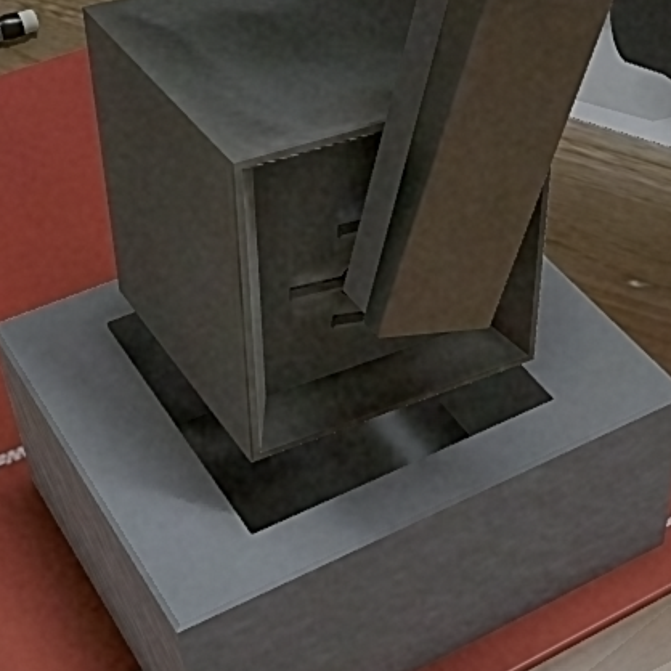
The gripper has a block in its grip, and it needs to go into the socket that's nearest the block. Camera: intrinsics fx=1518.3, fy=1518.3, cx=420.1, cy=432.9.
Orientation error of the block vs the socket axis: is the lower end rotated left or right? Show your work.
Lower end at (321, 323)
50 mm back along its center line: (314, 62)
If it were straight, that would be at (304, 79)
The difference has a component of 11.5 px right
At about 6.53 px/mm, that's 11.5 / 6.53 = 1.8 mm
Its rear end leans asin(1.8 / 50) = 2° that way, so its lower end points left
Answer: Left
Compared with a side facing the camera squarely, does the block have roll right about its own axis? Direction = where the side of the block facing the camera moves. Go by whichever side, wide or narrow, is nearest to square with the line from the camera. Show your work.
Across its lower end, its midline runs from (180, 370) to (451, 280)
Square to the camera, that would run from (167, 327) to (474, 320)
So it's rolled about 27° right
Answer: Yes
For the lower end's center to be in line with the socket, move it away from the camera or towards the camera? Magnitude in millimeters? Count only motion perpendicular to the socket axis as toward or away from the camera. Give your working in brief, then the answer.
Lower end at (321, 323), socket at (323, 360)
Gap along the axis ≈ 7.5 mm
Pushed straight in, it lands at (323, 355)
Its miss has a component of 5.1 px away from the camera
Scale that way ≈ 3.82 px/mm
Offset = 5.1 / 3.82 = 1.3 mm
Answer: 1.3 mm towards
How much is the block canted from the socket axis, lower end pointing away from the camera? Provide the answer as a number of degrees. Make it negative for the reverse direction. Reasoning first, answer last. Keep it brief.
Lower end at (321, 323)
50 mm back along its center line: (314, 62)
If it were straight, that would be at (304, 79)
The difference has a component of 17.0 px away from the camera
At about 3.62 px/mm, that's 17.0 / 3.62 = 4.7 mm
Its rear end leans asin(4.7 / 50) = 5° that way, so its lower end points towards the camera
Answer: -5
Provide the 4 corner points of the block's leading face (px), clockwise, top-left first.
(118, 289), (377, 210), (535, 360), (252, 463)
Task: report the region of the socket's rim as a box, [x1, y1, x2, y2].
[104, 218, 554, 535]
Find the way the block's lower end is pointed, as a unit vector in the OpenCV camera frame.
[-0.02, 0.76, 0.65]
